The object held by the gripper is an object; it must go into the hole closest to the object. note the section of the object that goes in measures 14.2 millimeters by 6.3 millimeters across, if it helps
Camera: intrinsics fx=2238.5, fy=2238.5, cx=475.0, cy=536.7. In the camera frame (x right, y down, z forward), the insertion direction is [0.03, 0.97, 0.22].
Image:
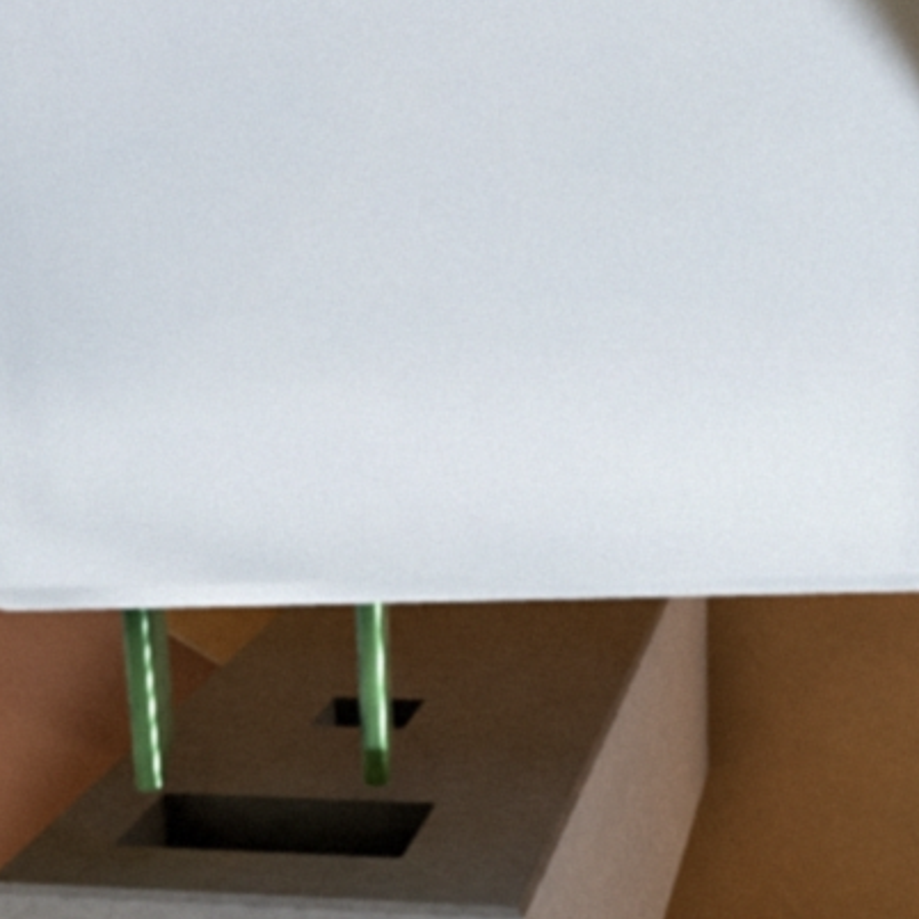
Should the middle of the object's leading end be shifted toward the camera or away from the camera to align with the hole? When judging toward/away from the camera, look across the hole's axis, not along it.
Away

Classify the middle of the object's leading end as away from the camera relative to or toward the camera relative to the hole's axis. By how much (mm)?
Toward, 2.0 mm

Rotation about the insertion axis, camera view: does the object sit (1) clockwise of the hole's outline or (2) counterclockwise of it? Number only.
2

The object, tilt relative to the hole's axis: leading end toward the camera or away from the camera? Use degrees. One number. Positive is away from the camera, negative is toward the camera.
8

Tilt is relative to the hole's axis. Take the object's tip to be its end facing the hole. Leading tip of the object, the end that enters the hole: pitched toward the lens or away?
Away
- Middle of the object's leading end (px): (267, 765)
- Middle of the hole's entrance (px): (277, 823)
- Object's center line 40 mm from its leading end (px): (224, 59)
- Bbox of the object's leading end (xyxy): [135, 737, 393, 793]
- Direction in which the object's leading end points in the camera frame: [0.02, 0.93, 0.36]
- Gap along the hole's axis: 4.3 mm
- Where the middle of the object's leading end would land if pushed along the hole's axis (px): (271, 836)
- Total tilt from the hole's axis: 8 degrees
